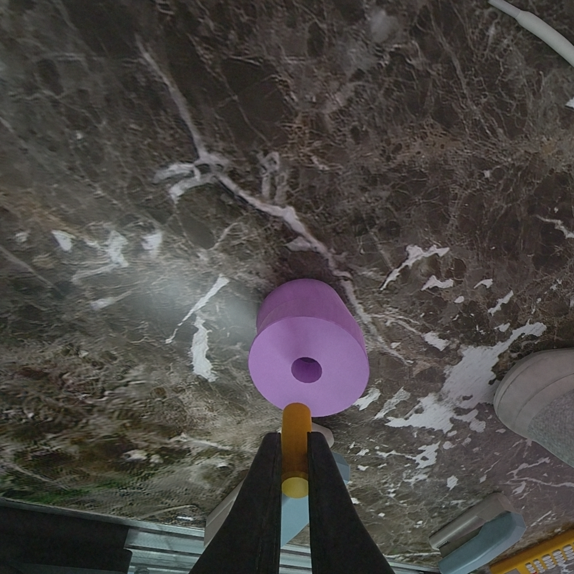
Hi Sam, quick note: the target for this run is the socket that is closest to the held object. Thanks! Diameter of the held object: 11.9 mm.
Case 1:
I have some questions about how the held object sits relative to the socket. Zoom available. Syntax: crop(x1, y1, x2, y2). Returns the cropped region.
crop(150, 290, 390, 530)
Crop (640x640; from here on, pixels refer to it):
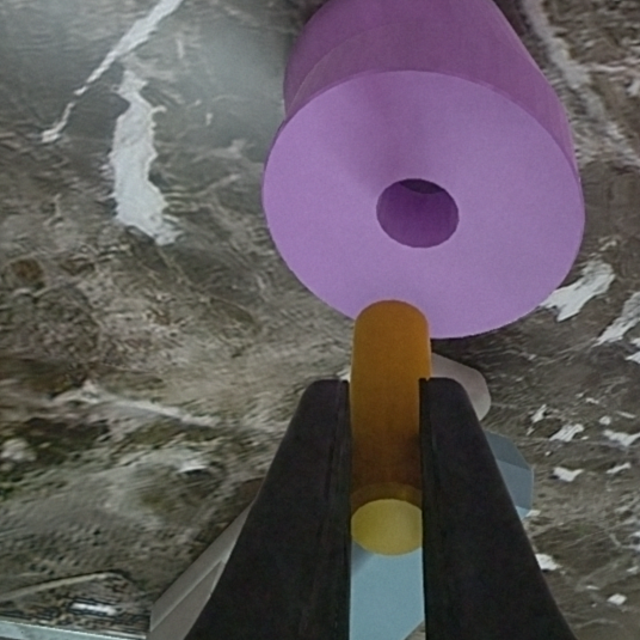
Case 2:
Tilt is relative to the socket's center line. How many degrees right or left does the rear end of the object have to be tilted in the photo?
6.7° left.
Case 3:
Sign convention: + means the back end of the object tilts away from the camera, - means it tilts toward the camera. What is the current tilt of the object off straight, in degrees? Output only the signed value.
-2.0
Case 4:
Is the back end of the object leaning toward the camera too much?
Yes
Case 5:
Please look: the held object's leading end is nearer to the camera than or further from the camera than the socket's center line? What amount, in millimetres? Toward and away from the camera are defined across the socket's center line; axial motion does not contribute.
Further, 7.9 mm
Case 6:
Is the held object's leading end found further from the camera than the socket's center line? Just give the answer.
Yes
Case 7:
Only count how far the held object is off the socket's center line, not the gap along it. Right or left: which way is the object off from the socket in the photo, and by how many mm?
Left, 1.4 mm
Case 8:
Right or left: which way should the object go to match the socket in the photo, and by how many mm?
Right, 1.4 mm
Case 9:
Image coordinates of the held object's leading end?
(391, 324)
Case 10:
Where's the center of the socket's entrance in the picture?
(417, 213)
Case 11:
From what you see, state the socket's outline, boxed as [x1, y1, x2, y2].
[376, 178, 458, 248]
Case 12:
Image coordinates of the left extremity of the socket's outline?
(375, 206)
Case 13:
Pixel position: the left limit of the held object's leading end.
(354, 319)
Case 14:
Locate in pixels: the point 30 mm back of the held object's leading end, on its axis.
(390, 511)
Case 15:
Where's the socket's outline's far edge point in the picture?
(411, 247)
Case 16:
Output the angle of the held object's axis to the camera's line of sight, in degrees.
43.5 deg
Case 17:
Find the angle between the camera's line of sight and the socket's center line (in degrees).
37.5 deg
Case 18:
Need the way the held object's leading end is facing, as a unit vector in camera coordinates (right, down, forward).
[0.04, -0.33, 0.94]
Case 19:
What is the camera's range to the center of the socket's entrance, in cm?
13.8 cm
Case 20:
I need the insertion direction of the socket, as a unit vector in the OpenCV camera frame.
[0.16, -0.35, 0.92]
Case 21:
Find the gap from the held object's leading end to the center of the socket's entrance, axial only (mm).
18.2 mm
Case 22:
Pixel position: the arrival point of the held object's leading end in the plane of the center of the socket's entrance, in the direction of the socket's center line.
(404, 247)
